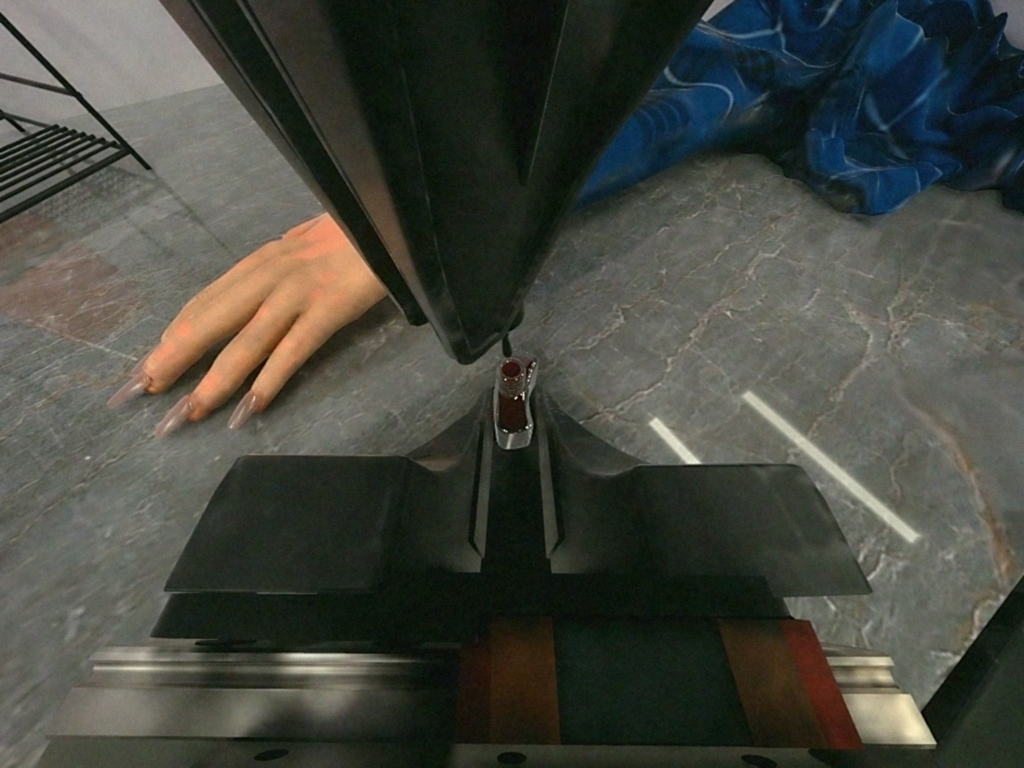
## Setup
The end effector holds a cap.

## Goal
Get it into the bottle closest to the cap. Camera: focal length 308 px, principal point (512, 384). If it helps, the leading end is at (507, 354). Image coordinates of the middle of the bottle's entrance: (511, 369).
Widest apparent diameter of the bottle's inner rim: 19 px
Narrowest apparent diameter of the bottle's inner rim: 16 px
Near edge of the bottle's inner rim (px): (511, 377)
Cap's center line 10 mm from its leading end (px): (505, 339)
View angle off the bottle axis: 31°
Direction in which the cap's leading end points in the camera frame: [0.09, 0.41, 0.91]
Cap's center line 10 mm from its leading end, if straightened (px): (506, 338)
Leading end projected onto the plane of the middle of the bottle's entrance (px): (508, 366)

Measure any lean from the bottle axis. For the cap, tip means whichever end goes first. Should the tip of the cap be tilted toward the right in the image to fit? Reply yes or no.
no

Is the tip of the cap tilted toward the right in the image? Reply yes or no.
yes

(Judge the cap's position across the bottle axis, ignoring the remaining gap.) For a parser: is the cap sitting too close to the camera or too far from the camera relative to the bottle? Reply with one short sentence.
It is too far from the camera.

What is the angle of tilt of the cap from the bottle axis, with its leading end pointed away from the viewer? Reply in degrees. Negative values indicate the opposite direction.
4
